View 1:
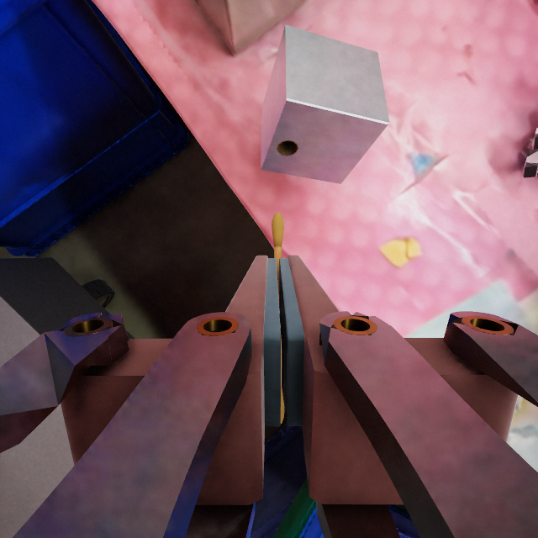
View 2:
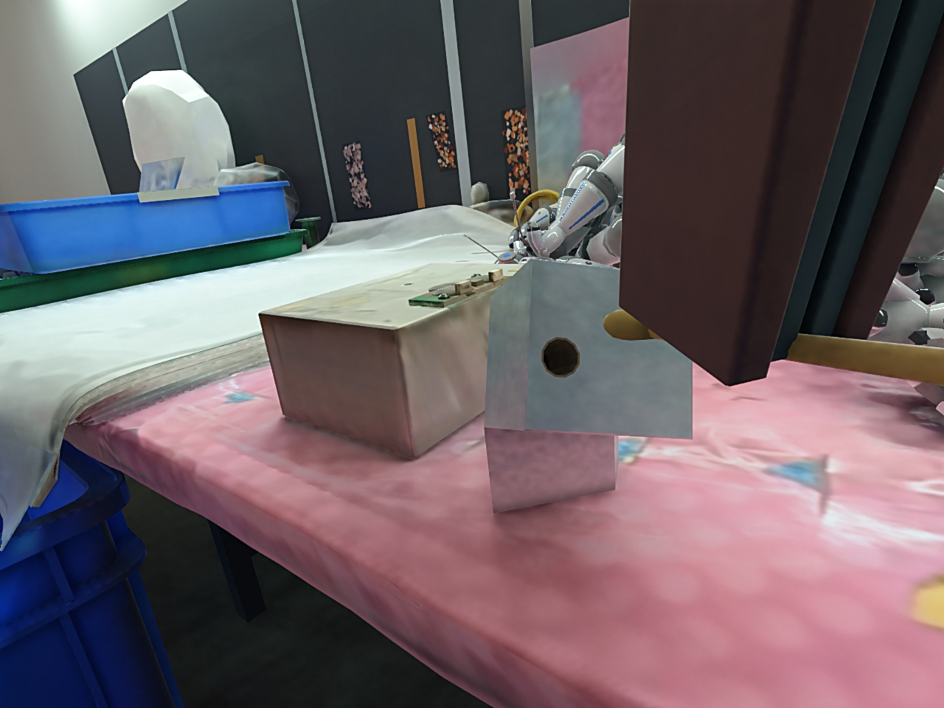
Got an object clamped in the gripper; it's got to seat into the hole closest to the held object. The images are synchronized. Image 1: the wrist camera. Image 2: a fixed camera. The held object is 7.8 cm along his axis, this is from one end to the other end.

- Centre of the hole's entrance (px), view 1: (287, 148)
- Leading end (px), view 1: (277, 213)
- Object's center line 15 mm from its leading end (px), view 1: (277, 251)
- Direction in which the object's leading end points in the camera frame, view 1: [0.00, -0.99, 0.11]
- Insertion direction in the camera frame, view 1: [0.01, -0.94, 0.35]
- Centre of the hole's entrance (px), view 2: (560, 357)
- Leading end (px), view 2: (608, 322)
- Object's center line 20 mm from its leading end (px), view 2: (687, 333)
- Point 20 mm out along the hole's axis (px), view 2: (598, 345)
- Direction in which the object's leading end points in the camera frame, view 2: [-0.25, -0.12, 0.96]
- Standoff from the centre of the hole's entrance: 34 mm
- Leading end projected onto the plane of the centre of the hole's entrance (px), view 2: (541, 348)
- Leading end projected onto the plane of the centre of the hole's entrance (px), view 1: (277, 143)
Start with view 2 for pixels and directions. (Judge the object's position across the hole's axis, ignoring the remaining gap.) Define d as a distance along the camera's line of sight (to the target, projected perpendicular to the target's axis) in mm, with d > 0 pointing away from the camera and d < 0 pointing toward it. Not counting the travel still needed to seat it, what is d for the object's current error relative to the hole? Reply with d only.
-4
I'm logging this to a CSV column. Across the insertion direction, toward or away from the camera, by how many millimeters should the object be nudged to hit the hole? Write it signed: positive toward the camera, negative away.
-4
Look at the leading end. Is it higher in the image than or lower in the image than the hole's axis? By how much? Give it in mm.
3 mm higher
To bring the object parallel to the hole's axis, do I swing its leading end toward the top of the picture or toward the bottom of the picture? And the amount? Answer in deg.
14° down
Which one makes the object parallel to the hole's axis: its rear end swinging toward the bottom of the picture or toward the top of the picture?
Up
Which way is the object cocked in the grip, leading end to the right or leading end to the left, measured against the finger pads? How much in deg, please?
0°
